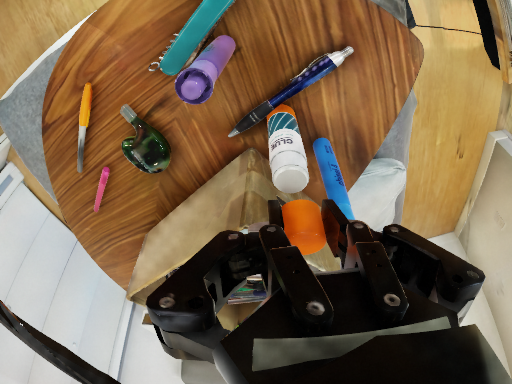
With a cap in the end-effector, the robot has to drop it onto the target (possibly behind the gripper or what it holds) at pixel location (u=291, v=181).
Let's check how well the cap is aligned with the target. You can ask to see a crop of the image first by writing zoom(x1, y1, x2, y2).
zoom(230, 140, 350, 260)
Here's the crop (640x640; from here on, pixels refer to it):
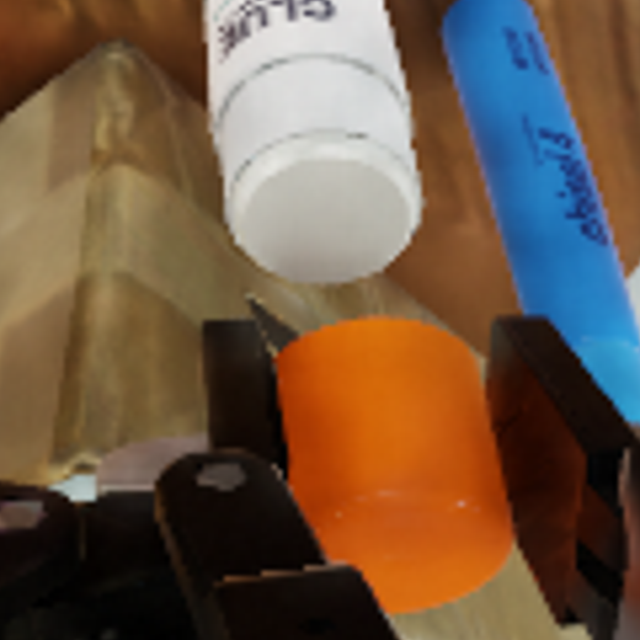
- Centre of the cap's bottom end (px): (368, 386)
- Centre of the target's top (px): (328, 223)
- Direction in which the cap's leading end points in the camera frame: [-0.01, -0.75, 0.66]
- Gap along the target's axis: 14.5 mm
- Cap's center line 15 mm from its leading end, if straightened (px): (380, 480)
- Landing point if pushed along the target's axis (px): (357, 305)
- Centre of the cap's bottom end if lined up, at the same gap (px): (338, 303)

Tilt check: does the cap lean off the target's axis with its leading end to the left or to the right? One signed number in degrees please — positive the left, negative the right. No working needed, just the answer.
0

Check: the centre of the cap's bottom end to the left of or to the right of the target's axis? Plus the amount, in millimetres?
2.3 mm right

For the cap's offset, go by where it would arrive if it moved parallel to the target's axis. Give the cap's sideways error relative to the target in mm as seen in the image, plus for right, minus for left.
+2.3 mm

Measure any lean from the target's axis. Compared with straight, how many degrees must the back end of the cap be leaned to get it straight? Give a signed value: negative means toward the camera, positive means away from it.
-7°

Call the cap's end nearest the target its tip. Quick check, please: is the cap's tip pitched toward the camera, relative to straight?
Yes

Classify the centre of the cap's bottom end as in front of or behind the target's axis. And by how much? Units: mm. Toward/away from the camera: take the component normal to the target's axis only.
14.6 mm behind
